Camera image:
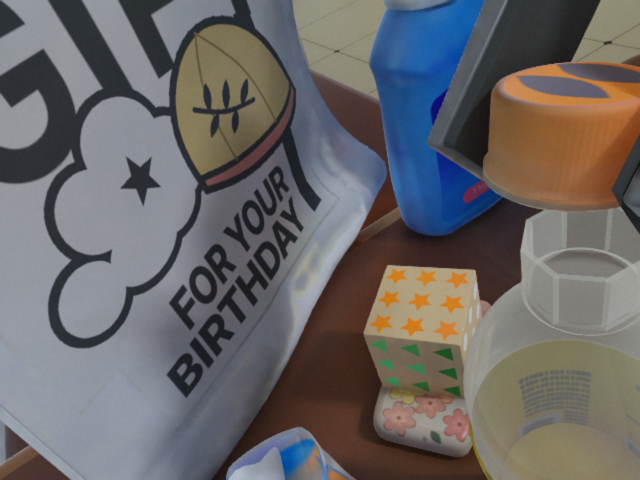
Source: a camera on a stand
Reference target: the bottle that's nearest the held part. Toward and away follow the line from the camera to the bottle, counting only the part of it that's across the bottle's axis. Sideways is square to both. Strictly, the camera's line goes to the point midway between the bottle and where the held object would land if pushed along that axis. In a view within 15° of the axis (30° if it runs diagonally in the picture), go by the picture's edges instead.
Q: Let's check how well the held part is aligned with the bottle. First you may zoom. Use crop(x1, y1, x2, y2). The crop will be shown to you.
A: crop(350, 0, 640, 290)
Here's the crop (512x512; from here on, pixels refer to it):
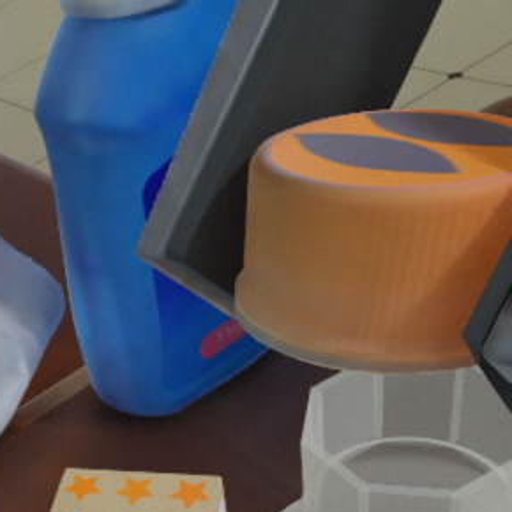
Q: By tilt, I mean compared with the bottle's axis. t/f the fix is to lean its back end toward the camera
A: true
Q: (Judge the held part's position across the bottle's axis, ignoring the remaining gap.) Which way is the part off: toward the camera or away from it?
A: Away from the camera, 1.8 mm.
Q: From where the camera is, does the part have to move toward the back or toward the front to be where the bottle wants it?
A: front
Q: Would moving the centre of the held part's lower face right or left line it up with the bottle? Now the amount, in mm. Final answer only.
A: Right, 4.3 mm
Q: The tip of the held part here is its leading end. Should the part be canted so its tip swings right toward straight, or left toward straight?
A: Right
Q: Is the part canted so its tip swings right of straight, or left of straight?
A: Left
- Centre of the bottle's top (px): [414, 419]
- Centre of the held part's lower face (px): [380, 308]
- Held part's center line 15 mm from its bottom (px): [394, 187]
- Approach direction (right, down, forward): [0.28, 0.73, 0.63]
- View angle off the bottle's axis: 47°
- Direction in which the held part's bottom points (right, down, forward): [0.14, 0.84, 0.52]
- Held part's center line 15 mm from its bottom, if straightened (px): [382, 199]
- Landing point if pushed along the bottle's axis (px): [378, 409]
